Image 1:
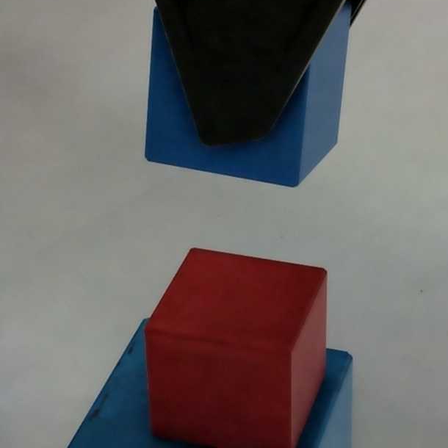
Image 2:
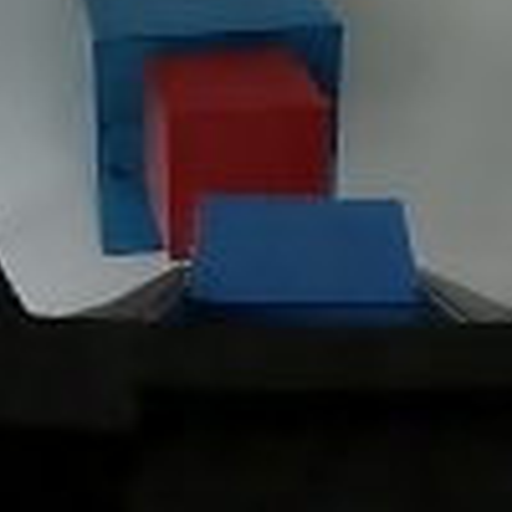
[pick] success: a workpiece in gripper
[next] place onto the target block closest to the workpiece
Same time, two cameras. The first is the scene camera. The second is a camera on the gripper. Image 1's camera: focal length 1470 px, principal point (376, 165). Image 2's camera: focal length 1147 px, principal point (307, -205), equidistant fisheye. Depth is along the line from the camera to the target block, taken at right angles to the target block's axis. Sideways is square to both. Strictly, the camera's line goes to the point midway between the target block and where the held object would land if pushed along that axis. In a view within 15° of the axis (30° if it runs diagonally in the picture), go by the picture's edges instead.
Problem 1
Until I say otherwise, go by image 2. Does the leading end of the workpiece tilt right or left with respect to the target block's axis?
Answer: Right

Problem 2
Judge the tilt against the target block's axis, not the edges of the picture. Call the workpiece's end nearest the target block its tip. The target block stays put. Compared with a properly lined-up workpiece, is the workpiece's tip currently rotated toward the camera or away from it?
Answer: The tip is rotated 7° away from the camera.

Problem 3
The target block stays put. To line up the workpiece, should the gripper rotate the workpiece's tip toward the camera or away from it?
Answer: Rotate the tip 7° toward the camera.

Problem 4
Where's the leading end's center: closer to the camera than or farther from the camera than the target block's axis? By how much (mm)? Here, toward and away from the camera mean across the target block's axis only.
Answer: 1.9 mm closer

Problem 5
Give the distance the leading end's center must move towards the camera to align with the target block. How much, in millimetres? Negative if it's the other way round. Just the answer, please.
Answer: -1.9
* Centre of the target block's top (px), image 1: (238, 296)
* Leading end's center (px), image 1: (244, 153)
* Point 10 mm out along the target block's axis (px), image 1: (236, 255)
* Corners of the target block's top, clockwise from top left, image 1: (190, 244), (328, 266), (290, 353), (141, 327)
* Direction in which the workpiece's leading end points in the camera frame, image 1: [-0.11, 0.94, 0.31]
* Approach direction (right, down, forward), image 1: [-0.03, 0.85, 0.53]
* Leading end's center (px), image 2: (297, 279)
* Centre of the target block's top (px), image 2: (249, 186)
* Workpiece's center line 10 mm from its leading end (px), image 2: (298, 316)
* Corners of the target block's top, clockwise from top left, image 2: (166, 116), (331, 103), (325, 249), (169, 265)
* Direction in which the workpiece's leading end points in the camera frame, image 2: [-0.01, -0.13, 0.99]
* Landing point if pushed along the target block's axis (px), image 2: (247, 177)
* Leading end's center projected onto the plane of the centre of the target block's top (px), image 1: (247, 297)
